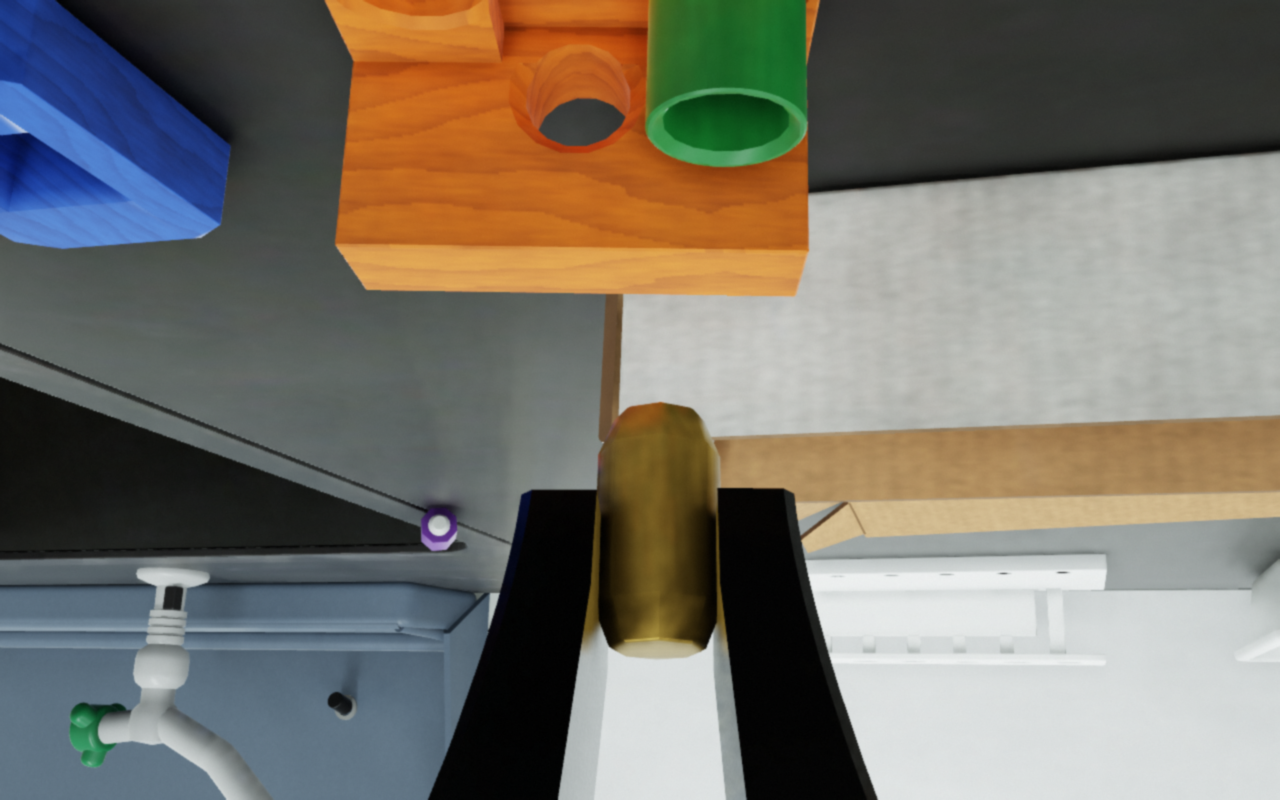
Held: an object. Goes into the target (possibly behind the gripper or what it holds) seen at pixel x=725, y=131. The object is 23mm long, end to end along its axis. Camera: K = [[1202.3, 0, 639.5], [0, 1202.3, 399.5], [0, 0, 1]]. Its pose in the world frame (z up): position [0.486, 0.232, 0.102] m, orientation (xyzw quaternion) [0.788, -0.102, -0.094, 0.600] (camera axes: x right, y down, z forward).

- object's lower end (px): (659, 418)
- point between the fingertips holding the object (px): (658, 533)
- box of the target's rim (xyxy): [657, 96, 793, 162]
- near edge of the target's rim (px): (727, 96)
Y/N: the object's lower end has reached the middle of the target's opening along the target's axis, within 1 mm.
no
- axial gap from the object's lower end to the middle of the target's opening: 35 mm
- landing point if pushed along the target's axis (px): (666, 101)
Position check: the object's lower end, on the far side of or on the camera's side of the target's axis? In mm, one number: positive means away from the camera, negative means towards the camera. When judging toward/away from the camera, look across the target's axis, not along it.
-7
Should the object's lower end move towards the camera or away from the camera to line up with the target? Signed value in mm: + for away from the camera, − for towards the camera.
+7
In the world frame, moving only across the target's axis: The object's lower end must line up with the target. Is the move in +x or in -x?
+x
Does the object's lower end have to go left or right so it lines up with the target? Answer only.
right
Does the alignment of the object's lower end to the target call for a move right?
yes
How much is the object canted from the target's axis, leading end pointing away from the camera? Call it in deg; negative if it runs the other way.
+9
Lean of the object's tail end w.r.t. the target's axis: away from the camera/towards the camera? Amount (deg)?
towards, 9 deg
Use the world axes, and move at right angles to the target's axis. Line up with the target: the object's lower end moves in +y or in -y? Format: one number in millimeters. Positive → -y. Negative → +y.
+8
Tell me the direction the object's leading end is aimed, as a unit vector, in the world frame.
[-0.05, -0.14, -0.99]
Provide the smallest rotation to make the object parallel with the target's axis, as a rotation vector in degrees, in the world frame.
[8, -3, 0]
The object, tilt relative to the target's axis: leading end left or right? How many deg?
left, 1 deg
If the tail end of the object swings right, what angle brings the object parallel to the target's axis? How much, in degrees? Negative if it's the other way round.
-1
